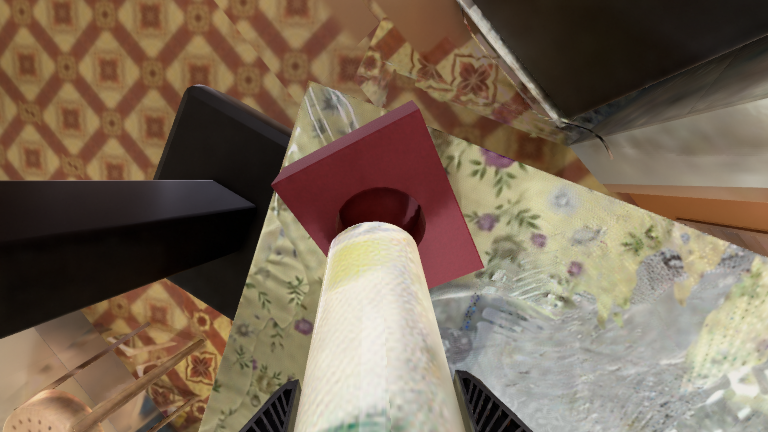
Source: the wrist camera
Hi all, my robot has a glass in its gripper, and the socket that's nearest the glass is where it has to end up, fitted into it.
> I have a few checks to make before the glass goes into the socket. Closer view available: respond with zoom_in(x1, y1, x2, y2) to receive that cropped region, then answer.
zoom_in(200, 92, 540, 432)
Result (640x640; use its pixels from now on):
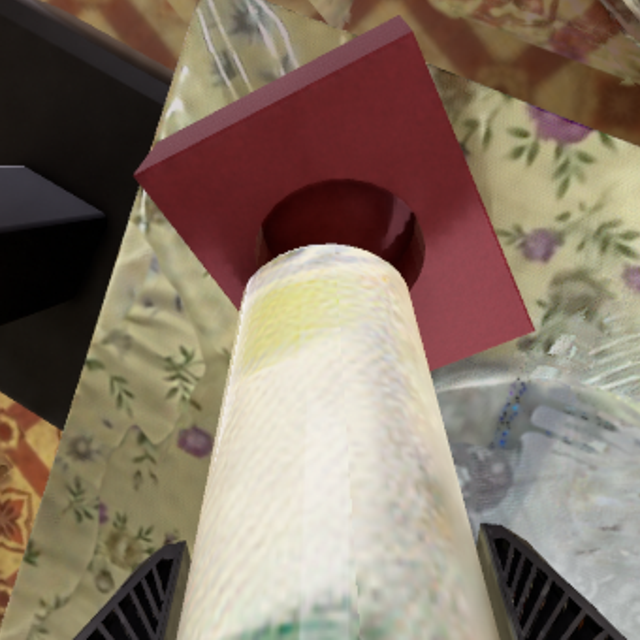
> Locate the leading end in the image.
[326, 300]
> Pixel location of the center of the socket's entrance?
[340, 256]
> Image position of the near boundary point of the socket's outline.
[338, 178]
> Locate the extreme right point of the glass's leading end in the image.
[405, 297]
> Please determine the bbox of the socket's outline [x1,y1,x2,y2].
[255, 179, 425, 322]
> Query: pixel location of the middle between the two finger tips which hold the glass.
[334, 535]
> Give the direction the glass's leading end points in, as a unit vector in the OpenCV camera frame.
[-0.05, -0.65, 0.76]
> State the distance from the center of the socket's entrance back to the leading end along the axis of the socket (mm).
9.2
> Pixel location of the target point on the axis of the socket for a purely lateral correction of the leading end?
[341, 271]
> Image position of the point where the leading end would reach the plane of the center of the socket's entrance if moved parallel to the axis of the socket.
[326, 284]
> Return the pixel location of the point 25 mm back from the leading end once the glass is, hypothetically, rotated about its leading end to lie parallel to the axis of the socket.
[327, 353]
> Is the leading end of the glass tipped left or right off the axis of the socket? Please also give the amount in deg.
1 deg left
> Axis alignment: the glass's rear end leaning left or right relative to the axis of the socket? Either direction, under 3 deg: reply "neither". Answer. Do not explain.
neither
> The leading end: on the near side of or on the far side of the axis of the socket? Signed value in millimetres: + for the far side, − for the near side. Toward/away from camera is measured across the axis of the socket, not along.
11.6
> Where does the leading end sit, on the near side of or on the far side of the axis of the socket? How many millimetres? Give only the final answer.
11.6 mm to the far side
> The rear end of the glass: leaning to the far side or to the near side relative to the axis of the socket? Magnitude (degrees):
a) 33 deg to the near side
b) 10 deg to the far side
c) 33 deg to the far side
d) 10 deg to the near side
b
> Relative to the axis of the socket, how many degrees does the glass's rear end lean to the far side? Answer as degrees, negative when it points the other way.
10
